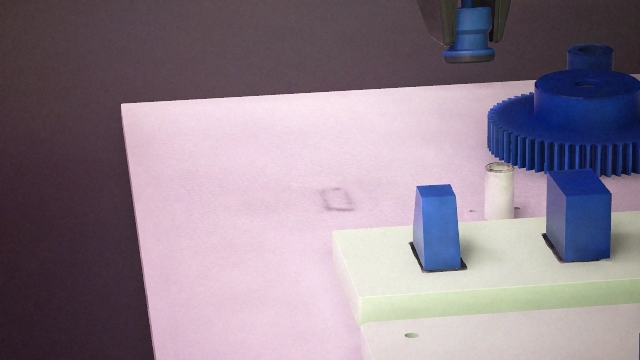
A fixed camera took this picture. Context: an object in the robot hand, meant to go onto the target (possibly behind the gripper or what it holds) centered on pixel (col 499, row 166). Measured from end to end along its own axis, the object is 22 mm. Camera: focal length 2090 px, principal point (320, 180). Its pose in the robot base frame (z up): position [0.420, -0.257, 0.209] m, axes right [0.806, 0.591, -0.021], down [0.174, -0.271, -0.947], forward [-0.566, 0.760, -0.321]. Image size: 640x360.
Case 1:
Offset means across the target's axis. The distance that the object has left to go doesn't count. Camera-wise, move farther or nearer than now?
Farther
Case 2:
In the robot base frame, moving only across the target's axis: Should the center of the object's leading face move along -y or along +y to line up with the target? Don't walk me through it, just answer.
+y
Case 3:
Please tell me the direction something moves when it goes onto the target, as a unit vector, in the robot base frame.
[0.00, 0.00, -1.00]
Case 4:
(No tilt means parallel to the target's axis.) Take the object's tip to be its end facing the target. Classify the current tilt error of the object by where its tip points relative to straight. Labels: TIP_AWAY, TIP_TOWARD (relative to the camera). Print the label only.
TIP_TOWARD
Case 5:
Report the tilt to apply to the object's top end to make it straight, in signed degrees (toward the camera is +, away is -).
+13°
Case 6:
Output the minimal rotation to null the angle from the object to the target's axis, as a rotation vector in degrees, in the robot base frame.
[9, 9, 0]
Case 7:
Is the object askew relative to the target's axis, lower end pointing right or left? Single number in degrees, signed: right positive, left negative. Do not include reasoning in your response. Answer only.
3
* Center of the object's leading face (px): (469, 61)
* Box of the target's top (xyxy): [484, 161, 514, 171]
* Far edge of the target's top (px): (499, 161)
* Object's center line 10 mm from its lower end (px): (467, 25)
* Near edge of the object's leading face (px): (468, 63)
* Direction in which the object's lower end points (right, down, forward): [0.05, 0.99, 0.10]
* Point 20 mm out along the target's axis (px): (500, 98)
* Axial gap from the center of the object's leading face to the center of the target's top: 31.1 mm
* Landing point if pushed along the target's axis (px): (469, 169)
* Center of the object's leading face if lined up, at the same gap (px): (500, 59)
